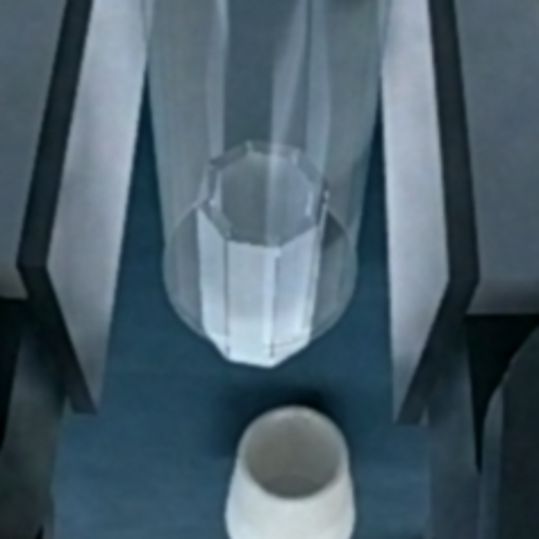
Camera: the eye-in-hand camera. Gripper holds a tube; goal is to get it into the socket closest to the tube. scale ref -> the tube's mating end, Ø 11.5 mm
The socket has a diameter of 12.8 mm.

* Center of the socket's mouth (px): [292, 453]
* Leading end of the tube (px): [258, 316]
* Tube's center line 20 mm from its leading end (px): [261, 218]
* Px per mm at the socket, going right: 7.5
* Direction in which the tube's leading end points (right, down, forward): [0.03, 0.66, 0.75]
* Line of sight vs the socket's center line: 21.9°
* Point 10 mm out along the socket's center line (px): [294, 424]
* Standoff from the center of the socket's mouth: 34.3 mm
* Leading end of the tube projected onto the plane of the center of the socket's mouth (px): [261, 437]

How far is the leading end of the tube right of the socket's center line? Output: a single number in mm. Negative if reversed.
-4.2

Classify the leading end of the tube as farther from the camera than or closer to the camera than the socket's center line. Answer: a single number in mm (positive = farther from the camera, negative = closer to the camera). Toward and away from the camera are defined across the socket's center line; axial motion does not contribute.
+2.4

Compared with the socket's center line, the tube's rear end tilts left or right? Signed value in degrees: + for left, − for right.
-1.5

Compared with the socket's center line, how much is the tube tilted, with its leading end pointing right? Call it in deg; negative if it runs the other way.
-1.5
